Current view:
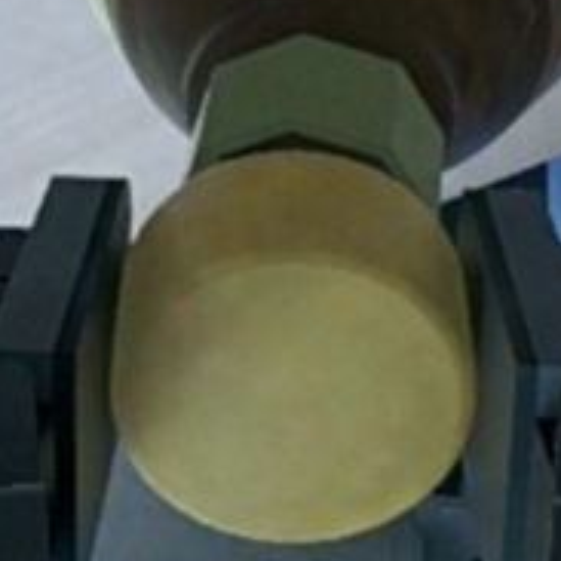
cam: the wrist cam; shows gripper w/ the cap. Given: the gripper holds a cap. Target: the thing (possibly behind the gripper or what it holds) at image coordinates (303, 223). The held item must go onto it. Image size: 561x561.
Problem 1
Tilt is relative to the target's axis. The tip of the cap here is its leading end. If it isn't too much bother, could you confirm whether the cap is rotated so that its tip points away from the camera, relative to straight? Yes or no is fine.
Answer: Yes

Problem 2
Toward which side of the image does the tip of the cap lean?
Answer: Left

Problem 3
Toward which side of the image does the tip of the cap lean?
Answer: Left
